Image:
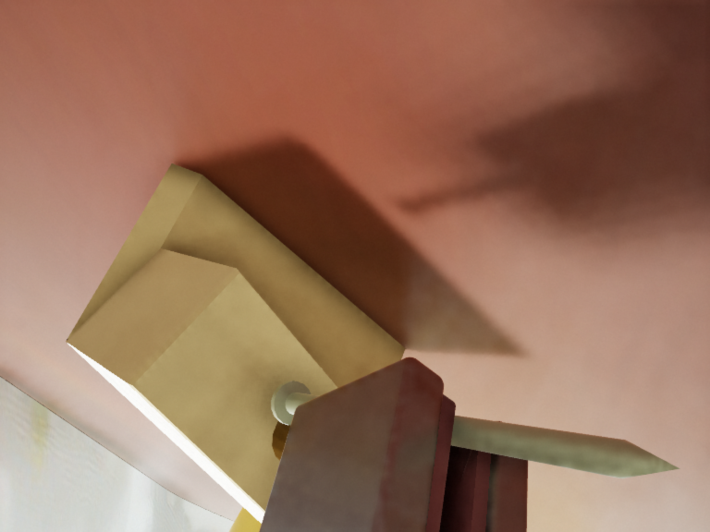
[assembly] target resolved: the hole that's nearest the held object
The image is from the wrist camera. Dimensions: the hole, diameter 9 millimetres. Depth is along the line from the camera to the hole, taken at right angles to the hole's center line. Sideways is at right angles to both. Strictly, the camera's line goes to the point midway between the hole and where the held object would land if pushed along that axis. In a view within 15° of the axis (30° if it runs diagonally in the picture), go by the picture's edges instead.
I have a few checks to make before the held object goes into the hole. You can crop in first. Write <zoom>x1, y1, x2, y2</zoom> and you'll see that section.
<zoom>160, 272, 420, 532</zoom>
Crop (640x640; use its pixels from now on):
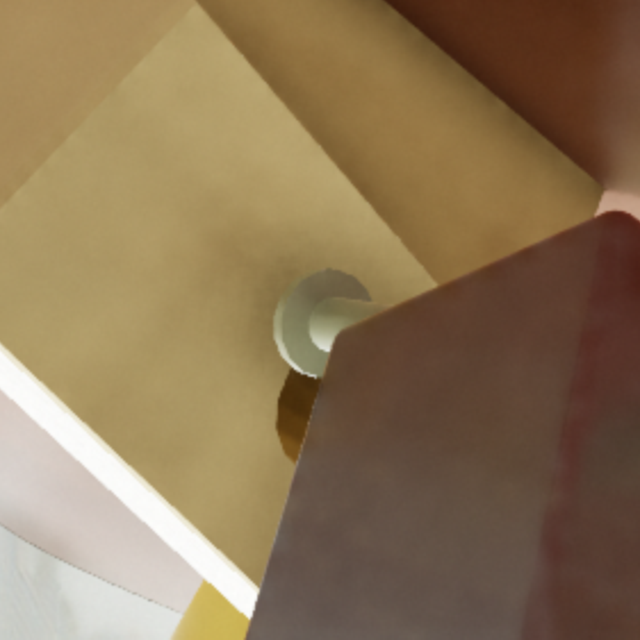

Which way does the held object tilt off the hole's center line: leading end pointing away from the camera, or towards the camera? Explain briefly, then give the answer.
Leading end at (321, 322)
10 mm back along its center line: (413, 337)
If it were straight, that would be at (422, 372)
The difference has a component of 22.0 px towards the camera
At about 15.14 px/mm, that's 22.0 / 15.14 = 1.5 mm
Its tail end leans asin(1.5 / 10) = 9° that way, so its leading end points away from the camera
Answer: Away

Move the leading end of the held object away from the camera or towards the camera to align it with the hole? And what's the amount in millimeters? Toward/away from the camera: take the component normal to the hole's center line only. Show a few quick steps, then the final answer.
Leading end at (321, 322), hole at (342, 403)
Gap along the axis ≈ 5.0 mm
Pushed straight in, it lands at (275, 299)
Its miss has a component of 107.2 px towards the camera
Scale that way ≈ 13.74 px/mm
Offset = 107.2 / 13.74 = 7.8 mm
Answer: Away, 7.8 mm
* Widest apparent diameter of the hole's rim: 154 px
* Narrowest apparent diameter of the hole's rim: 119 px
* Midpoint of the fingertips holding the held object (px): (614, 383)
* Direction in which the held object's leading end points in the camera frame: [-0.54, 0.07, 0.84]
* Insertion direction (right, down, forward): [-0.59, -0.12, 0.80]
